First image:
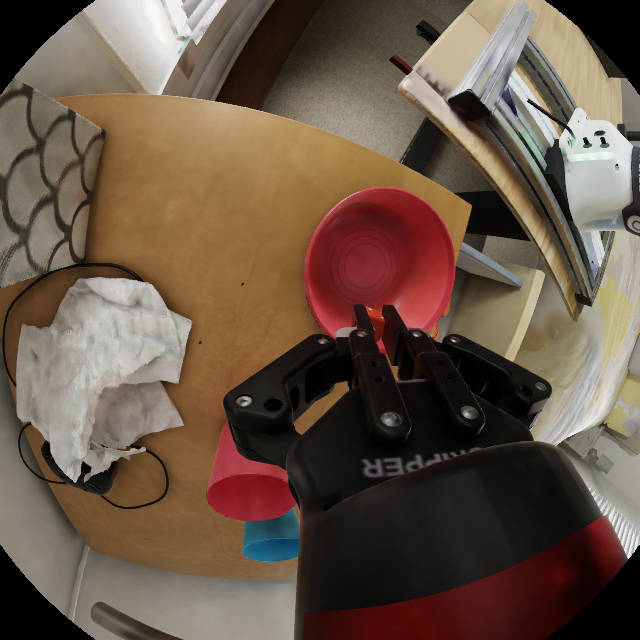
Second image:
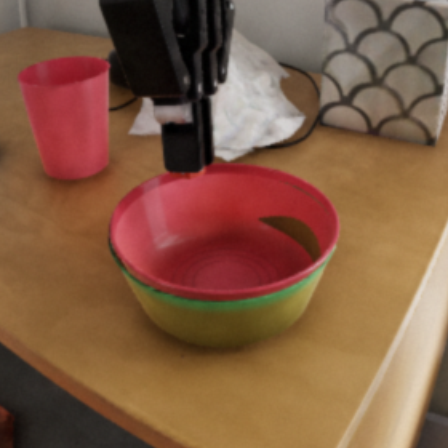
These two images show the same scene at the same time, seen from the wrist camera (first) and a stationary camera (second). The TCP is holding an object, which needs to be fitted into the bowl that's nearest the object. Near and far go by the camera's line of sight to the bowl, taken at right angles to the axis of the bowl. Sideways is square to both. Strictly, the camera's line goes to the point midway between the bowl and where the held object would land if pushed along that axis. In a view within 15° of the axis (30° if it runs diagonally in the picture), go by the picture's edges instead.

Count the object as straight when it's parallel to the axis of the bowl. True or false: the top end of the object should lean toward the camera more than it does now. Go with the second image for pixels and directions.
True
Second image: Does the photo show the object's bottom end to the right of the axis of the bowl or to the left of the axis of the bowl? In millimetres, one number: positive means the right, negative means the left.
-18
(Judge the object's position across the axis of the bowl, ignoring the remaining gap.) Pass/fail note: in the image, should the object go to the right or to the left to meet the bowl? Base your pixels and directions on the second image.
To the right
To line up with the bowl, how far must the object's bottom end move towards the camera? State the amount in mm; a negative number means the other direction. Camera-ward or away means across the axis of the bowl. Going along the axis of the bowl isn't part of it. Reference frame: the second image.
27
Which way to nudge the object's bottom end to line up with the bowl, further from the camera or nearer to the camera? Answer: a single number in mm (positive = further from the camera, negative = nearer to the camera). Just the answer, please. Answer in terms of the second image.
-27
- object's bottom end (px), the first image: [369, 318]
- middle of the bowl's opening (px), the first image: [390, 275]
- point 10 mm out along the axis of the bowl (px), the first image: [397, 277]
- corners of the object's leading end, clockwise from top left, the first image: [363, 304], [384, 312], [374, 331], [354, 324]
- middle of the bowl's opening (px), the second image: [224, 217]
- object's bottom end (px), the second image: [187, 175]
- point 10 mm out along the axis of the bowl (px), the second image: [223, 201]
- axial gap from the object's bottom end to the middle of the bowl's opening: 11 mm
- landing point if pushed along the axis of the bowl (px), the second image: [189, 192]
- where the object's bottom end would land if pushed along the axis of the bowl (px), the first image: [363, 313]
